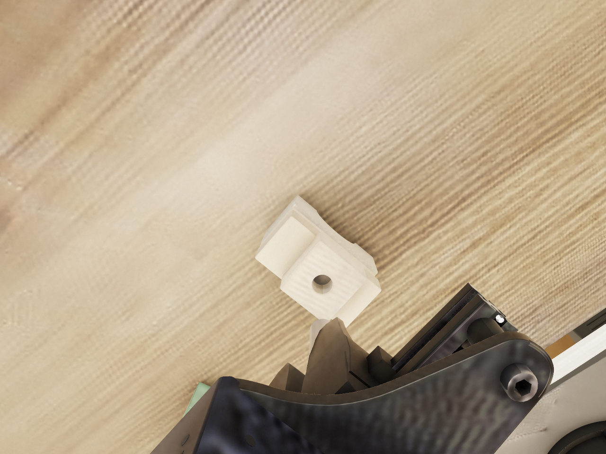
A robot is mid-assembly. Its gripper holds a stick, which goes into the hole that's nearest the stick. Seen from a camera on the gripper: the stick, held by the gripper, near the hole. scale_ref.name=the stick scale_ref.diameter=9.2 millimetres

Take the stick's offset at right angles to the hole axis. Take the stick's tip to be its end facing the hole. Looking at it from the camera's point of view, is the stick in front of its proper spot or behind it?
front
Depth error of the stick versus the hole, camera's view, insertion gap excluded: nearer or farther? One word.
nearer
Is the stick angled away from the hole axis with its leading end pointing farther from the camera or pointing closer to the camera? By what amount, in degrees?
Unclear from this view: somewhere between 16 degrees closer and 18 degrees farther. A closer look or another angle would help.
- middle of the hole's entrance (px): [322, 284]
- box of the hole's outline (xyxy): [311, 275, 332, 294]
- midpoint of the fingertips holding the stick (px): [327, 367]
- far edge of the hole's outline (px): [322, 294]
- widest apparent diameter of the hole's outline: 21 px
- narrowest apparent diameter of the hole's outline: 19 px
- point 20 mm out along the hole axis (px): [322, 301]
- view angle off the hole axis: 21 degrees
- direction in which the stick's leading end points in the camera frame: [0.02, -0.24, 0.97]
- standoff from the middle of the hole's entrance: 58 mm
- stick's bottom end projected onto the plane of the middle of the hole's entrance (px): [321, 275]
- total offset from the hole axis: 5 mm
